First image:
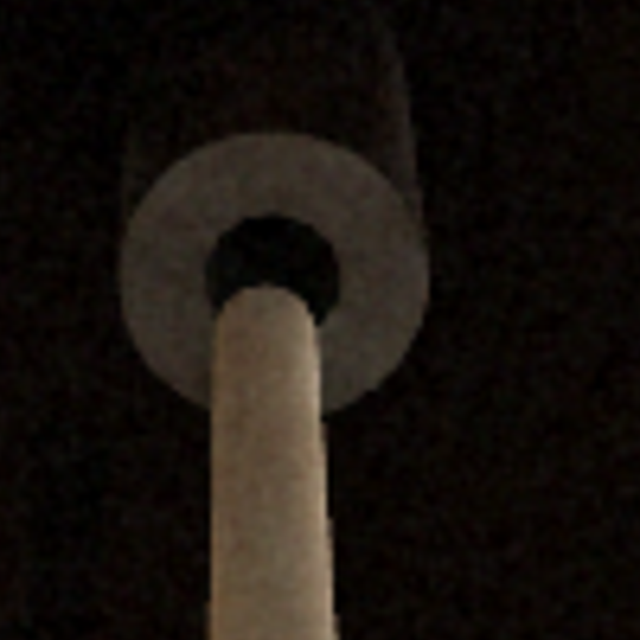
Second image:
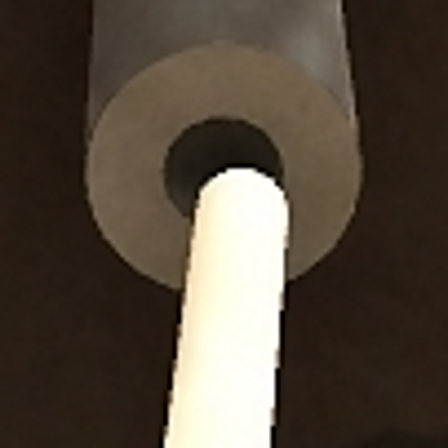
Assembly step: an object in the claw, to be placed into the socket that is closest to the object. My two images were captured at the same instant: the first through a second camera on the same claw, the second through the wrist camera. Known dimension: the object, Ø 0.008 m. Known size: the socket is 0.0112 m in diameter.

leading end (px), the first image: (264,334)
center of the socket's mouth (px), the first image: (272,279)
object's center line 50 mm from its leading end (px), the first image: (270,561)
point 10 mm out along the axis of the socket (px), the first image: (273,325)
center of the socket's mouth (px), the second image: (222,173)
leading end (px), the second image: (242,210)
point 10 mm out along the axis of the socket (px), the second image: (224,218)
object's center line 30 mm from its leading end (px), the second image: (224,375)
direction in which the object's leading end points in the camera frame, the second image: [0.08, -0.37, 0.93]
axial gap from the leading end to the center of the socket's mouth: 8.2 mm
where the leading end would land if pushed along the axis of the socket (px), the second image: (240,173)
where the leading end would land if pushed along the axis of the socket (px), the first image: (264,296)

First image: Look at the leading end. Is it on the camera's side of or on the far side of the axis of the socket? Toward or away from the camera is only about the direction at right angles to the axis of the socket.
far side

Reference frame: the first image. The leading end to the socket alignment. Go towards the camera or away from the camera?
towards

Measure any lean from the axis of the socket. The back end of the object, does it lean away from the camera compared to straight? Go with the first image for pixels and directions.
No

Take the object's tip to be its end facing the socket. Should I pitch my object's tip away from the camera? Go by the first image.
No.
